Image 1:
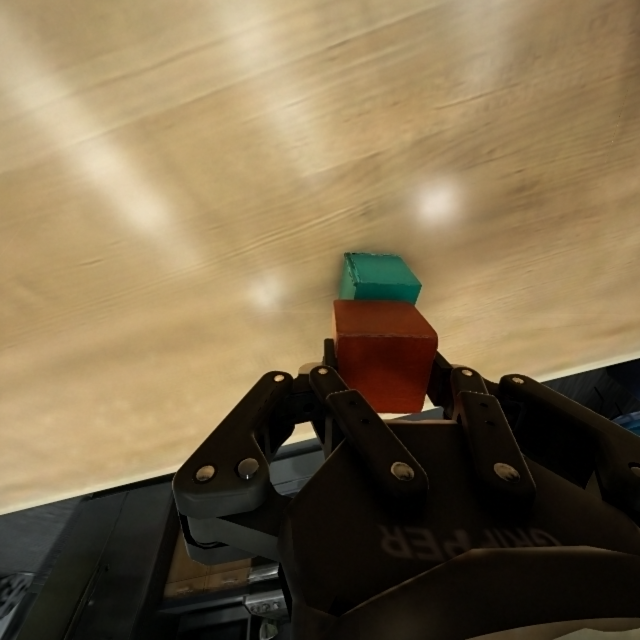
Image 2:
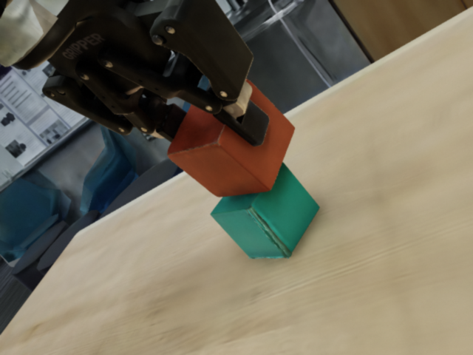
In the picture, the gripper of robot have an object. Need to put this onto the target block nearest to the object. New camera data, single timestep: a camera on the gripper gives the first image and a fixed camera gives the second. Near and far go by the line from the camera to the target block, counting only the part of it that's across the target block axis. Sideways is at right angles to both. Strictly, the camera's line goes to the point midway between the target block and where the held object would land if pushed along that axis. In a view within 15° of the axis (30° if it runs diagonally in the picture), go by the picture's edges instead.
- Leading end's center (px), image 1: x=367, y=333
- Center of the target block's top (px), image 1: x=381, y=311
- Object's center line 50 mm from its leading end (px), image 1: x=383, y=377
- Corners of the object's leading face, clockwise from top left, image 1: x=332, y=298, x=410, y=300, x=399, y=364, x=329, y=362
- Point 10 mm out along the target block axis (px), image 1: x=385, y=320
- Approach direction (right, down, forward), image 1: [-0.10, -0.60, 0.79]
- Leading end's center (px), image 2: x=256, y=163
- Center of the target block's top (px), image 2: x=245, y=187
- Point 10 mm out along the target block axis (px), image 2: x=236, y=177
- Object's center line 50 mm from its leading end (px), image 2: x=205, y=116
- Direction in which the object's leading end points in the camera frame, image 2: [0.65, 0.56, 0.52]
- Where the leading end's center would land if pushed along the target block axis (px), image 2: x=263, y=172
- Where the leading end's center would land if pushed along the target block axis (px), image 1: x=365, y=326
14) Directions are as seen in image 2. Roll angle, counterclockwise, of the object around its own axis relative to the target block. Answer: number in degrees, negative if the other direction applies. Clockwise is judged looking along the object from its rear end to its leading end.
+4
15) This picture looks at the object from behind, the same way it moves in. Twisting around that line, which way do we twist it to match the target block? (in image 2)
Clockwise.
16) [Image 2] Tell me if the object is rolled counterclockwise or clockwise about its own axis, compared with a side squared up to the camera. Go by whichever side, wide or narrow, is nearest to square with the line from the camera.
Counterclockwise
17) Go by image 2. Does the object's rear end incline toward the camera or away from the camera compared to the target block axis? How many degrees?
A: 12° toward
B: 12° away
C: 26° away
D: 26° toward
A
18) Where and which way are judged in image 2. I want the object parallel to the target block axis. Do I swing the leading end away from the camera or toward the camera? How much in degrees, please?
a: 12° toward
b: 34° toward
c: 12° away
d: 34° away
a
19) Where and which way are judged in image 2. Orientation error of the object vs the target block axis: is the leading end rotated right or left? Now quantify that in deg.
Right, 6°
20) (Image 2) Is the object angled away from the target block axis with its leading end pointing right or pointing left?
Right
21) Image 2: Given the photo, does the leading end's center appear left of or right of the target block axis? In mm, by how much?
Right, 16 mm
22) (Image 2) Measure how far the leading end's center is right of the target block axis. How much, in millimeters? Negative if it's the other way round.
+16
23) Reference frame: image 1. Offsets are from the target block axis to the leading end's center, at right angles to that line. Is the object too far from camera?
Yes
